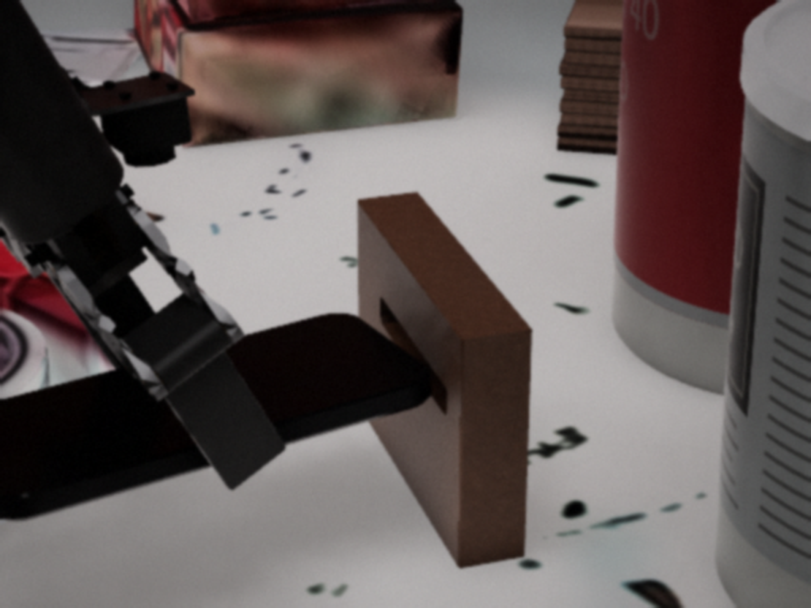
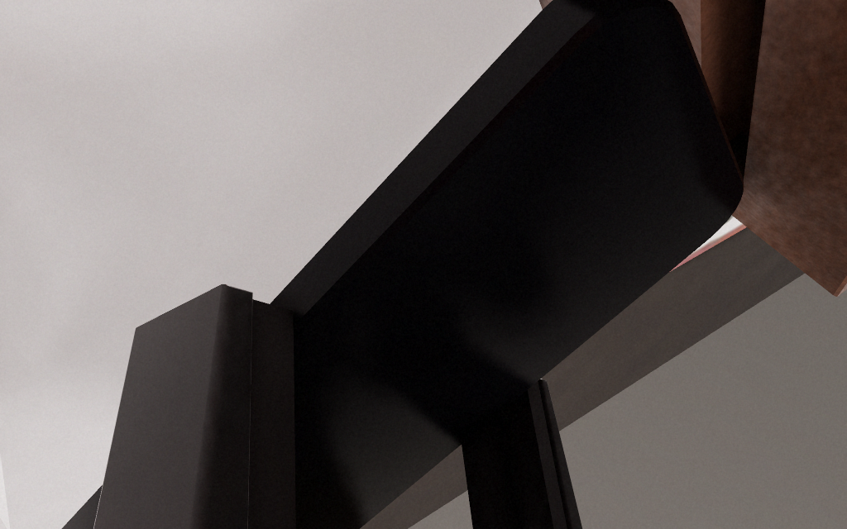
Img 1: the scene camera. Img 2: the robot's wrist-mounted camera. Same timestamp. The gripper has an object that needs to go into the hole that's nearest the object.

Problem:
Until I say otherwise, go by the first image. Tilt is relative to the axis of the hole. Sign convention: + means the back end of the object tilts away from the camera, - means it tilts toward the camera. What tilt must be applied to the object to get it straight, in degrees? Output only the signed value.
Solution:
+7
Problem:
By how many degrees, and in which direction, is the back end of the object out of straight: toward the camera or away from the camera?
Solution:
7°, toward the camera
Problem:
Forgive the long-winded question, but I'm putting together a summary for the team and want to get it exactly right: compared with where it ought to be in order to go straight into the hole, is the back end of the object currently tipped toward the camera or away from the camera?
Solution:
Toward
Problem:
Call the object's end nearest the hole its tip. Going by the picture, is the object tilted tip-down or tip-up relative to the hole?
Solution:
tip-up
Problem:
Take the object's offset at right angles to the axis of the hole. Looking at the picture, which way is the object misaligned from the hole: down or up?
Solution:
Up
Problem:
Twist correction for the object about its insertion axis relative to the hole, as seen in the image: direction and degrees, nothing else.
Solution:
clockwise 5°
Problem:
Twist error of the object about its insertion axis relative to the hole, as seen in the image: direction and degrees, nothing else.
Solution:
counterclockwise 5°
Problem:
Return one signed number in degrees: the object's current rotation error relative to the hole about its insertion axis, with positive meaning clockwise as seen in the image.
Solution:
-5
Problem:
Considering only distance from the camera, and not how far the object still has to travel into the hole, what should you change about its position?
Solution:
Move it closer to the camera
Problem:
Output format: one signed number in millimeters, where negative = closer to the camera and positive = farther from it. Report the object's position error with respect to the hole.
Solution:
0.9
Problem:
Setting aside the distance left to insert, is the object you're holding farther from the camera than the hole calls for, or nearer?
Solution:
Farther
